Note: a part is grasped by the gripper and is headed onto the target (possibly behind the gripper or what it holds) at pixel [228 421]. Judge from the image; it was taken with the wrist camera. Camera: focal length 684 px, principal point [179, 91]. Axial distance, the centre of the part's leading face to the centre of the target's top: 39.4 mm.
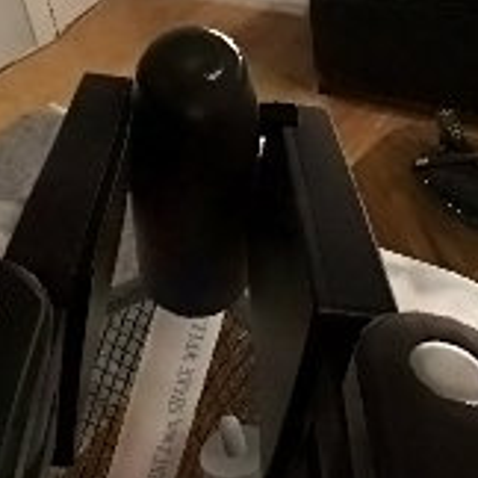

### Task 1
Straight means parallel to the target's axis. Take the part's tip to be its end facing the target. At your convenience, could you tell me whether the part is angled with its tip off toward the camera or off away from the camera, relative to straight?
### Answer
Away
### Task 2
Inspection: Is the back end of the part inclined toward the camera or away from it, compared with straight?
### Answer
The back end is inclined 24.1° toward the camera.
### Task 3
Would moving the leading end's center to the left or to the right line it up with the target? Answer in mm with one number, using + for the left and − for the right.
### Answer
2.1
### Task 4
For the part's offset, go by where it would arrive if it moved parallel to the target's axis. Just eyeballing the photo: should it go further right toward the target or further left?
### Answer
It should go further left.
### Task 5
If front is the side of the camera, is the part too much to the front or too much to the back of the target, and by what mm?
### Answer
Too much to the back, 1.6 mm.
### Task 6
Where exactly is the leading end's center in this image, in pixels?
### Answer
[194, 262]
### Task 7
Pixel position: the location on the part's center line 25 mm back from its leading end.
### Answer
[194, 186]
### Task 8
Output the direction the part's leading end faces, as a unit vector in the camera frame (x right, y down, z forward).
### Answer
[0.02, 0.61, 0.79]
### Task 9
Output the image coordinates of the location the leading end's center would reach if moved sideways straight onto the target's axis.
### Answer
[184, 273]
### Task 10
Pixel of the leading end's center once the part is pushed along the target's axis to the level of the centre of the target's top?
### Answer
[236, 410]
